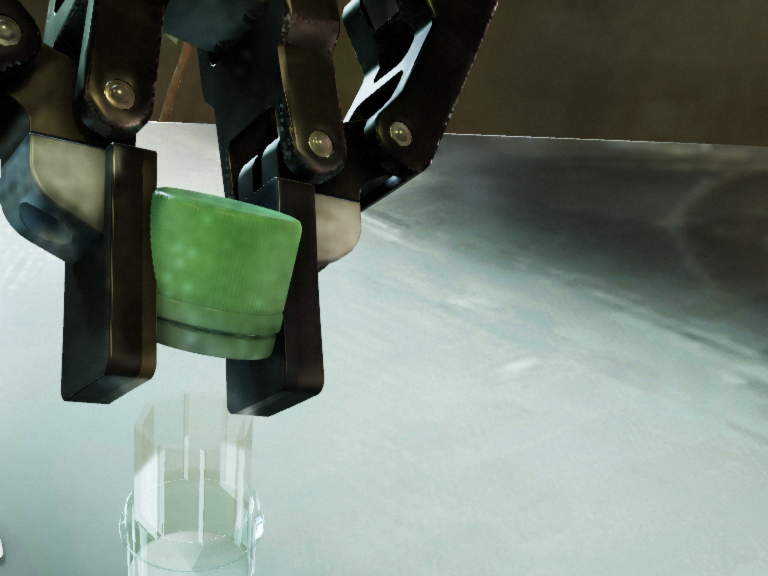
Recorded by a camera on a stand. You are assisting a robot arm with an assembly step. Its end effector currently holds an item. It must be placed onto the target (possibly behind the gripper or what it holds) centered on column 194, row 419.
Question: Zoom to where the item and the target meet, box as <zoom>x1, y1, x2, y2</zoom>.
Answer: <zoom>0, 70, 460, 530</zoom>
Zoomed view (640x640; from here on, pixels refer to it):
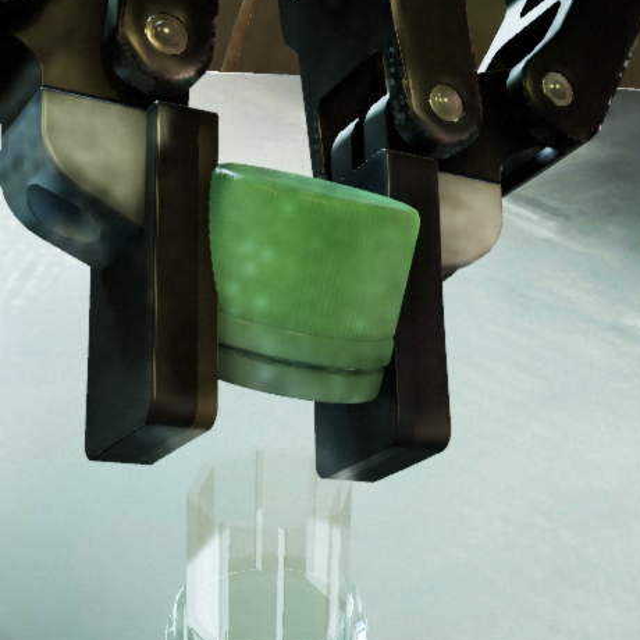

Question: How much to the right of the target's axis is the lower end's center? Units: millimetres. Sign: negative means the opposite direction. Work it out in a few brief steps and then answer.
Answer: Lower end at [274, 373], target at [271, 486]
Gap along the axis ≈ 17.6 mm
Pushed straight on, it lands at [272, 499]
Its miss has a component of 2.0 px to the right
Scale that way ≈ 8.17 px/mm
Offset = 2.0 / 8.17 = 0.2 mm
Answer: 0.2

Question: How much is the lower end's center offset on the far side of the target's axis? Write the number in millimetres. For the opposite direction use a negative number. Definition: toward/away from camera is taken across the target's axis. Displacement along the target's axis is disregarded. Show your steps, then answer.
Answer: Lower end at [274, 373], target at [271, 486]
Gap along the axis ≈ 17.6 mm
Pushed straight on, it lands at [272, 499]
Its miss has a component of 13.4 px nearer to the camera
Scale that way ≈ 4.32 px/mm
Offset = 13.4 / 4.32 = 3.1 mm
Answer: -3.1

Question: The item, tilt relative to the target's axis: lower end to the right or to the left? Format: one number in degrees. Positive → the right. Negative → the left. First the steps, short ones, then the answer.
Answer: Lower end at [274, 373]
20 mm back along its center line: [313, 209]
If it were straight, that would be at [277, 216]
The difference has a component of 36.2 px to the right
At about 8.8 px/mm, that's 36.2 / 8.8 = 4.1 mm
Its rear end leans asin(4.1 / 20) = 12° that way, so its lower end points to the left
Answer: -12

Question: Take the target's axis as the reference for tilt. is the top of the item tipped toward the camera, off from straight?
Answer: no

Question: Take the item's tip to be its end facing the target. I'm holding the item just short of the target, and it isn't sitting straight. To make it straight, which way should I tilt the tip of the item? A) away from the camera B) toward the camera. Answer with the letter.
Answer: A
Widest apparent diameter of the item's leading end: 212 px
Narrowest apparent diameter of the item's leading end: 41 px
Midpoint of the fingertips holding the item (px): [271, 456]
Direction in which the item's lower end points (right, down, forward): [-0.24, 0.96, 0.11]
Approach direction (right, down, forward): [-0.09, 0.91, 0.42]
